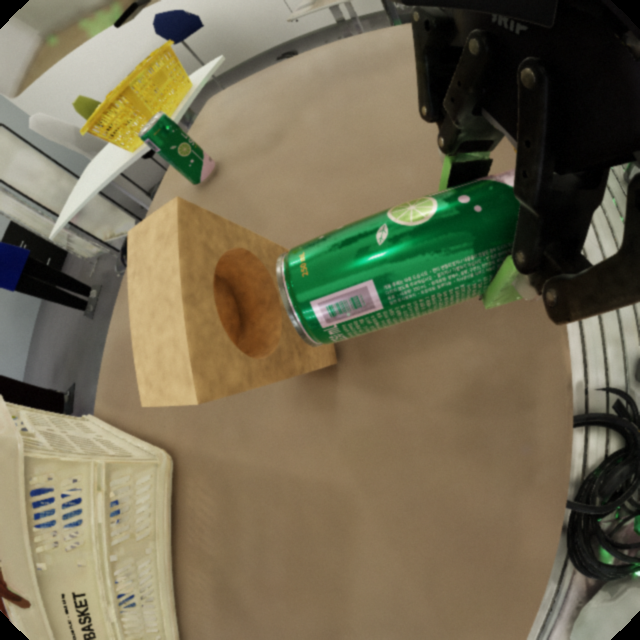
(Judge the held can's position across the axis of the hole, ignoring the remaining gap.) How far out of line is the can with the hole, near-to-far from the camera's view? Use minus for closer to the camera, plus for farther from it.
+17.8 mm
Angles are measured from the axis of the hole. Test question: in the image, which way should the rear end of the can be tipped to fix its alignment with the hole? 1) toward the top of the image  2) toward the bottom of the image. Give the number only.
2
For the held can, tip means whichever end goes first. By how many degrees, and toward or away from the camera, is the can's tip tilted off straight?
5 degrees, toward the camera.
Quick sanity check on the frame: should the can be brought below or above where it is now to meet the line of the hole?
Above
